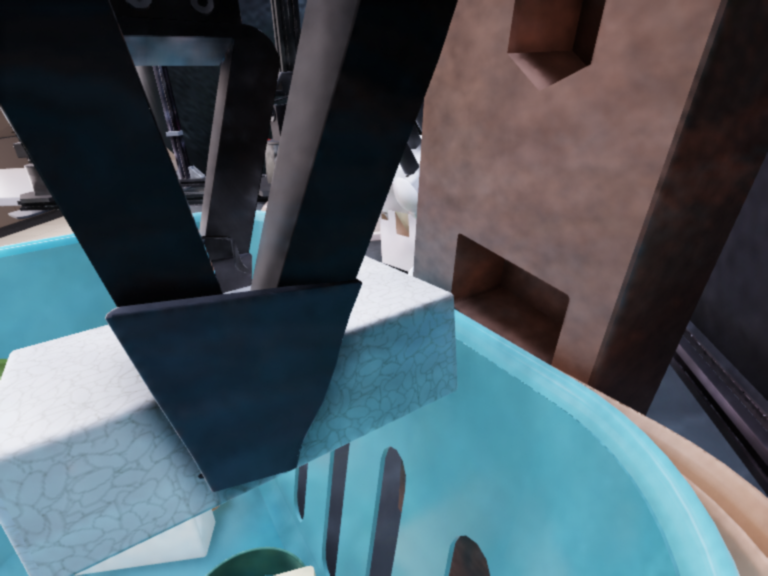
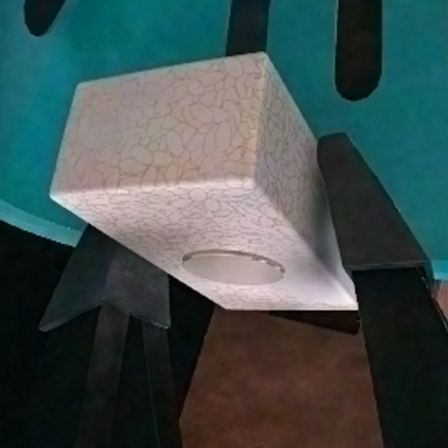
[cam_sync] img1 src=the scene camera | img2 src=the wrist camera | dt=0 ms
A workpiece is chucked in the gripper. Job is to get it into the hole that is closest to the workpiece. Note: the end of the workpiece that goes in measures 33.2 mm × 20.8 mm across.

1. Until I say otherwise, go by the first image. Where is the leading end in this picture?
[407, 315]

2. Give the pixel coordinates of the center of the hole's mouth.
[500, 300]

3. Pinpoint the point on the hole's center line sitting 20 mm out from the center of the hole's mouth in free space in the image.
[432, 327]

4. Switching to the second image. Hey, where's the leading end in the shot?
[294, 268]

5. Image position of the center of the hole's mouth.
[309, 284]

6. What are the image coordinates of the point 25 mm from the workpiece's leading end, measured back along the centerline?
[256, 230]

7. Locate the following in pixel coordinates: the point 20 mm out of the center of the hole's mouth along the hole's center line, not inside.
[286, 262]

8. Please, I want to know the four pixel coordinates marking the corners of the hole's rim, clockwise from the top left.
[265, 238], [377, 259], [357, 335], [243, 308]

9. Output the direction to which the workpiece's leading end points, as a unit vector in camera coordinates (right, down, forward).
[0.33, 0.33, 0.88]

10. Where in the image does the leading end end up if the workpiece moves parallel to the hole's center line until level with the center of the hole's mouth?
[320, 294]

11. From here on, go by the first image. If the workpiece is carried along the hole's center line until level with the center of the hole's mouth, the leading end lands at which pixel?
[489, 286]

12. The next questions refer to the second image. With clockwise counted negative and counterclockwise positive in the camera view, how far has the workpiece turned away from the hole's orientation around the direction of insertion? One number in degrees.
+12°

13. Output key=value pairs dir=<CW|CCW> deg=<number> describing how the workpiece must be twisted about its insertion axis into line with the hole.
dir=CW deg=12

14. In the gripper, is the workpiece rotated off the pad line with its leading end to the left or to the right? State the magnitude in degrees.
1 degree right

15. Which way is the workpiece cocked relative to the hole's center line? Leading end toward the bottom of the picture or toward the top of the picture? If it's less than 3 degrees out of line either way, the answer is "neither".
neither

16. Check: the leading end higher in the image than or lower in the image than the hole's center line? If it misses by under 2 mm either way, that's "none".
lower

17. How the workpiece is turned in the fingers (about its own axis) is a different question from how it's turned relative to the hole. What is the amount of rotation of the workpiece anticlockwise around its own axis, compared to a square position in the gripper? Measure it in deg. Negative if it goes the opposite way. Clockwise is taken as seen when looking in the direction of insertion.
-9

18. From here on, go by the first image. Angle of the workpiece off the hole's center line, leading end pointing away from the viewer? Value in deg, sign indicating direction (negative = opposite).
0
